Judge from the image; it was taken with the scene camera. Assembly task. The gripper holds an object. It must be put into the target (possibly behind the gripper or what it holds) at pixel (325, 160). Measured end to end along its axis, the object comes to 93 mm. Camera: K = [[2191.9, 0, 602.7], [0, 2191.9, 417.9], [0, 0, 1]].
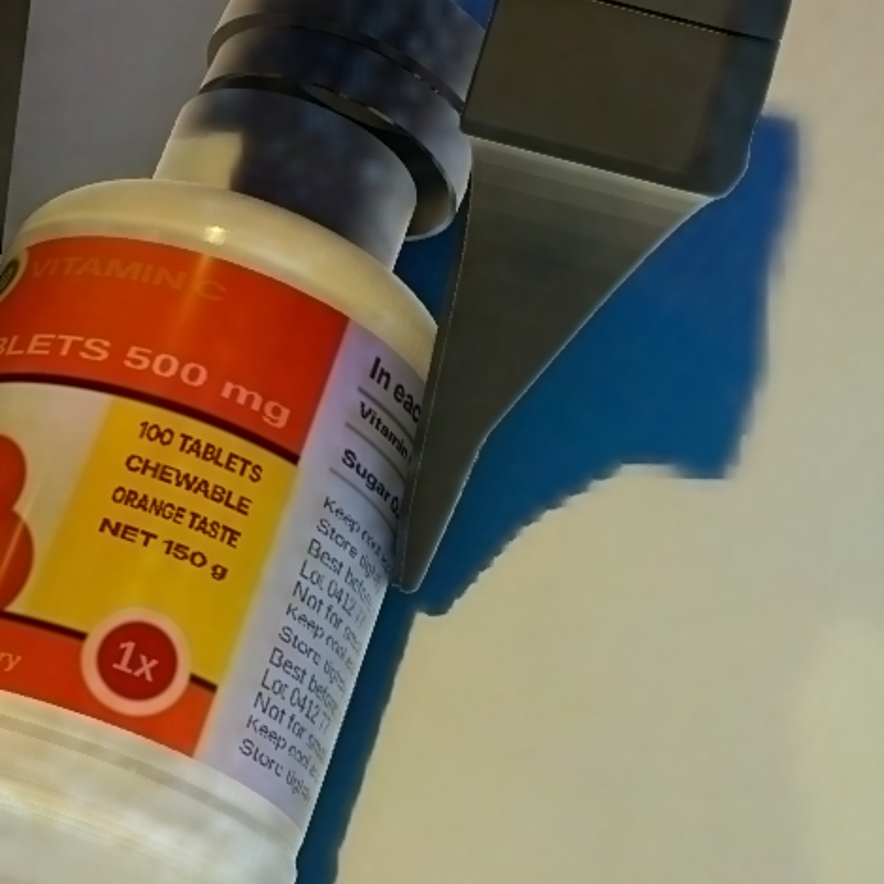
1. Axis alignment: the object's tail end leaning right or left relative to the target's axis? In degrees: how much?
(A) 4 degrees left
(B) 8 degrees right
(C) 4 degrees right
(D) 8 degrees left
C

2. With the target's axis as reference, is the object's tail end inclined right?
Yes

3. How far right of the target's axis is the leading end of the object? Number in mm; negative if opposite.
-3.0

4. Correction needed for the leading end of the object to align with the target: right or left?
Right

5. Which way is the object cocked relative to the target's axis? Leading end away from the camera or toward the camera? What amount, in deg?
Away, 1 degree

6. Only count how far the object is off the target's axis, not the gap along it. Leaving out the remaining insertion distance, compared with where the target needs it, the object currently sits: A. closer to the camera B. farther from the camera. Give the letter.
A
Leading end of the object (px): x=297, y=163
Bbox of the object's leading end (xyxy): [178, 88, 416, 232]
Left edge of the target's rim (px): x=200, y=100
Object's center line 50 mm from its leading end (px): x=163, y=511
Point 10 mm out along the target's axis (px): x=295, y=223
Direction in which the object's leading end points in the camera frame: [0.26, -0.87, 0.42]
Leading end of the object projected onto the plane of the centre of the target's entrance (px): x=305, y=145
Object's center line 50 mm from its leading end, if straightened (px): x=136, y=503
